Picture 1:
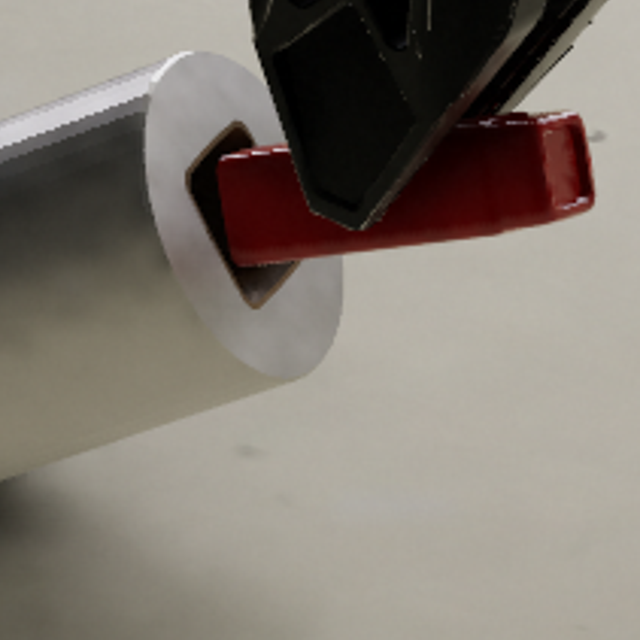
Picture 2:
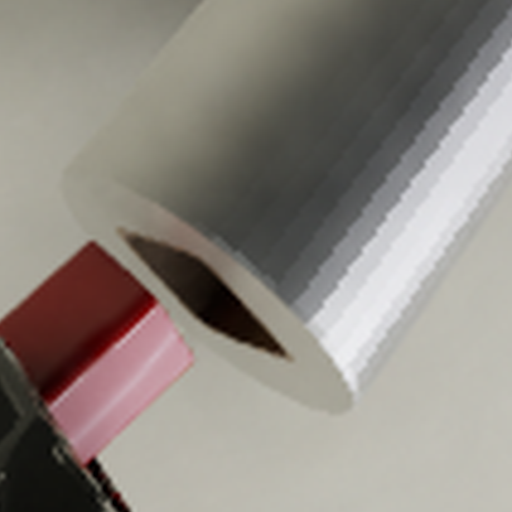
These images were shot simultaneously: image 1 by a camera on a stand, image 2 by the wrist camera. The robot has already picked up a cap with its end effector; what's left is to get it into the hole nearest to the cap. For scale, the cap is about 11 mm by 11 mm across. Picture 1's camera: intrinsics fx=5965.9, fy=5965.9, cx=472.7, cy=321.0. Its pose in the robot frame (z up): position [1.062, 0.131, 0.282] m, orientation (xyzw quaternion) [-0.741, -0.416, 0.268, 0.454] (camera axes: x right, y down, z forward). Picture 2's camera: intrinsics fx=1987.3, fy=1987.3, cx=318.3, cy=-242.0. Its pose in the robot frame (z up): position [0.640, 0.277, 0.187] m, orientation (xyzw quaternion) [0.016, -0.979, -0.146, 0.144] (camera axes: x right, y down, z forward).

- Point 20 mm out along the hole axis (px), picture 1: [416, 153]
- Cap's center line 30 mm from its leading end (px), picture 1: [521, 171]
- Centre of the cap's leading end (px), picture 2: [143, 298]

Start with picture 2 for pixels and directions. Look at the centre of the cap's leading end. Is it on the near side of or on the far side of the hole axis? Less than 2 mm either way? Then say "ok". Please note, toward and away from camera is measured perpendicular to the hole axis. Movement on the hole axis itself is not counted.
Near side

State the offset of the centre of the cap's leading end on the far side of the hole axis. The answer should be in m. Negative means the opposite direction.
-0.005
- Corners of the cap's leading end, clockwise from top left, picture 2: [85, 230], [155, 294], [202, 367], [132, 302]
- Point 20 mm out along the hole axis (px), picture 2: [60, 481]
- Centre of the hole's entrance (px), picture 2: [203, 294]
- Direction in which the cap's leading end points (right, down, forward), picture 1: [-0.85, 0.10, 0.51]
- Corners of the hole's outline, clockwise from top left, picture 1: [240, 118], [307, 248], [251, 311], [182, 179]
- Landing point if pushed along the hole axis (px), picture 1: [212, 220]
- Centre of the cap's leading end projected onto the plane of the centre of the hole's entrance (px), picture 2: [177, 255]

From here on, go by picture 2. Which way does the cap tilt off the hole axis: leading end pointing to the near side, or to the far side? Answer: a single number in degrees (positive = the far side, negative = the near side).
-5

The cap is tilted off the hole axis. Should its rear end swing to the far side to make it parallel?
No
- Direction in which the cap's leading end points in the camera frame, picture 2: [0.72, -0.60, 0.35]
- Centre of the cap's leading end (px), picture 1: [252, 206]

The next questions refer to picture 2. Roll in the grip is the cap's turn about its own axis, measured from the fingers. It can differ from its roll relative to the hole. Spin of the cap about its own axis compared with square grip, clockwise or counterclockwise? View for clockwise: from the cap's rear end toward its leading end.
Clockwise
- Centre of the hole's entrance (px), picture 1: [246, 214]

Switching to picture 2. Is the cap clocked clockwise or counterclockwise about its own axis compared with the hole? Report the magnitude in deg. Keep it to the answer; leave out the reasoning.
Clockwise, 17°
